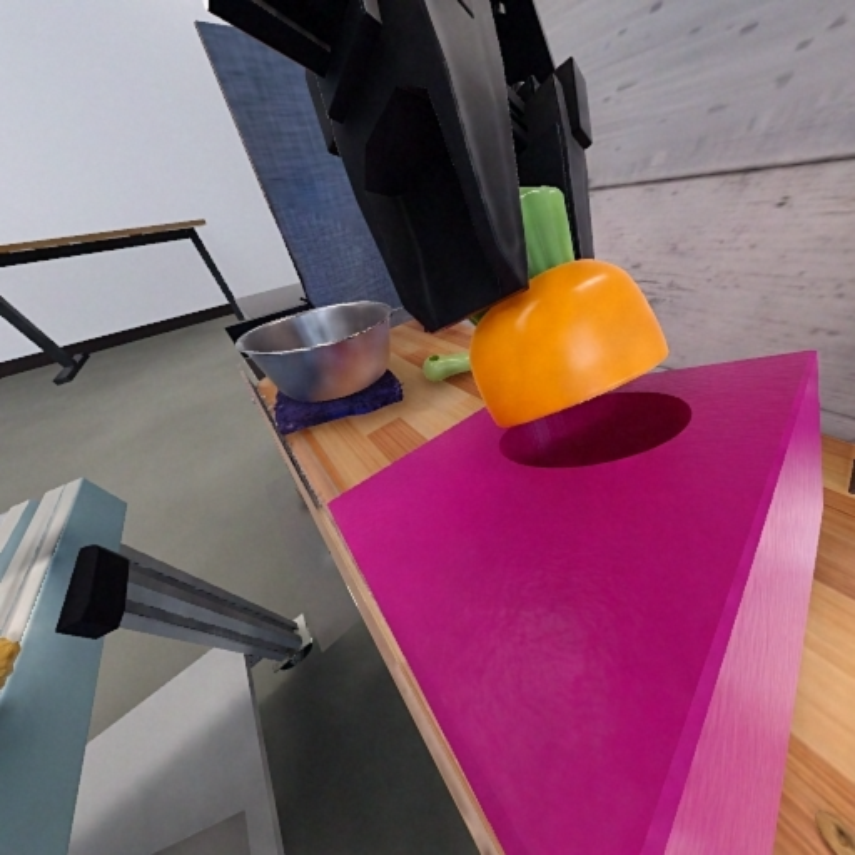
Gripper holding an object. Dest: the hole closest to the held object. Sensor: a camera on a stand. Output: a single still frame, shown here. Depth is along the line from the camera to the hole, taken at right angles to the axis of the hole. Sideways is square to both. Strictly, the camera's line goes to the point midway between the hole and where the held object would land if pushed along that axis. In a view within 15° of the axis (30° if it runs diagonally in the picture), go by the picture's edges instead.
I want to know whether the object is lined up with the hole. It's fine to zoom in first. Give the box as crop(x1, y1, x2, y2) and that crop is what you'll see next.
crop(420, 200, 830, 610)
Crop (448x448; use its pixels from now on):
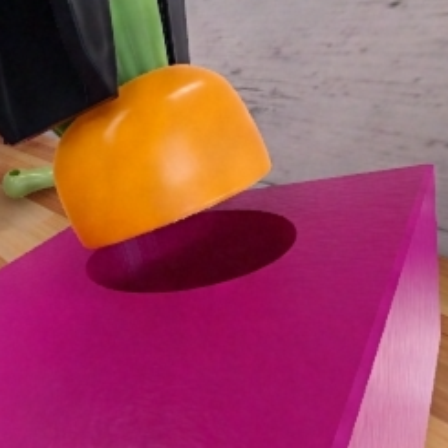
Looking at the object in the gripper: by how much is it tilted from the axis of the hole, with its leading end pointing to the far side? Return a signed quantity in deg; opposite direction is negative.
-11
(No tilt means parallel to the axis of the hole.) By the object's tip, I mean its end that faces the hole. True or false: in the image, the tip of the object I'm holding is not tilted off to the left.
True
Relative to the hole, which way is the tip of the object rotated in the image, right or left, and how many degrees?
Right, 9 degrees
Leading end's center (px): (165, 214)
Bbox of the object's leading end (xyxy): [85, 169, 273, 250]
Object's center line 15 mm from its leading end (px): (134, 153)
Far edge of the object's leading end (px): (165, 206)
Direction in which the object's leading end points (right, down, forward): [0.44, 0.90, -0.02]
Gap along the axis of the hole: 7.3 mm
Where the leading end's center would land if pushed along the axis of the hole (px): (173, 243)
